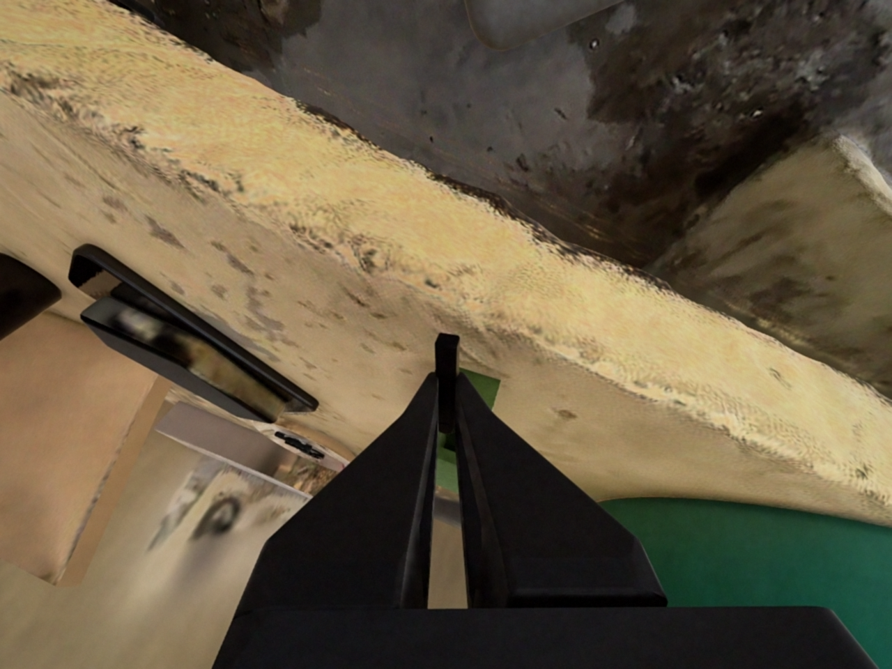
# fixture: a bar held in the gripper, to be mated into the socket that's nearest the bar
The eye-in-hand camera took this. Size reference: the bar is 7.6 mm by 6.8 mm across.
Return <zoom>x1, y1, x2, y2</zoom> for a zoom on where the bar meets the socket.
<zoom>370, 350, 490, 470</zoom>
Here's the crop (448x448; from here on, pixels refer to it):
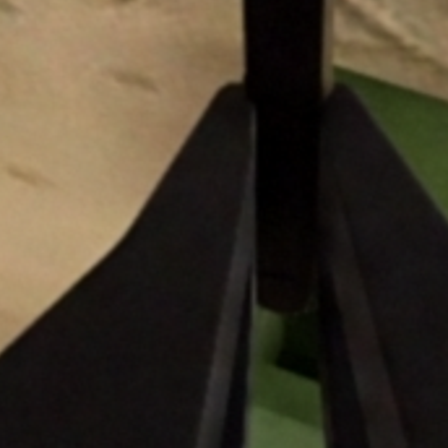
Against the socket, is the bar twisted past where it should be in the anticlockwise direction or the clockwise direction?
anticlockwise
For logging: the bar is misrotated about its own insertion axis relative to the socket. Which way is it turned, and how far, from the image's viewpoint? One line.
counterclockwise 6 degrees
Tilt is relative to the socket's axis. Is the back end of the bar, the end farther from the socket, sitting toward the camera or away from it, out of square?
Away from it
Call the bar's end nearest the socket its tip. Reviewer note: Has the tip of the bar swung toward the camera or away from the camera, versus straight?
The tip has swung 12° toward the camera.
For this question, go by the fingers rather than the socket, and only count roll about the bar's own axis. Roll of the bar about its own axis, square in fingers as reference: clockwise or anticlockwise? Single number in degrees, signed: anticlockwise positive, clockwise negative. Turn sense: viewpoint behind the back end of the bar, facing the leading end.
-15
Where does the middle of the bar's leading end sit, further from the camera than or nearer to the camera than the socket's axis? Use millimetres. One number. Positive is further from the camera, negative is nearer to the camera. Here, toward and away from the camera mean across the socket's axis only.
-0.4
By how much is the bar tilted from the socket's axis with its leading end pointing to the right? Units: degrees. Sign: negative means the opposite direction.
1
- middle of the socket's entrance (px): (315, 327)
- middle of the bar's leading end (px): (289, 289)
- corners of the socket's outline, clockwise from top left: (282, 264), (382, 299), (351, 395), (246, 356)
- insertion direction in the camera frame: [0.00, 0.61, 0.79]
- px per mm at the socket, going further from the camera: 8.7
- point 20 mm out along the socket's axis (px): (320, 256)
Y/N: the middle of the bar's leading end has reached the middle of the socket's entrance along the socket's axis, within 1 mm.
no
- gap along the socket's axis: 11.9 mm
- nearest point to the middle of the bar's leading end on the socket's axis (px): (318, 287)
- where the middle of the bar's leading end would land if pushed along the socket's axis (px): (288, 329)
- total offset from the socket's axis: 3.1 mm
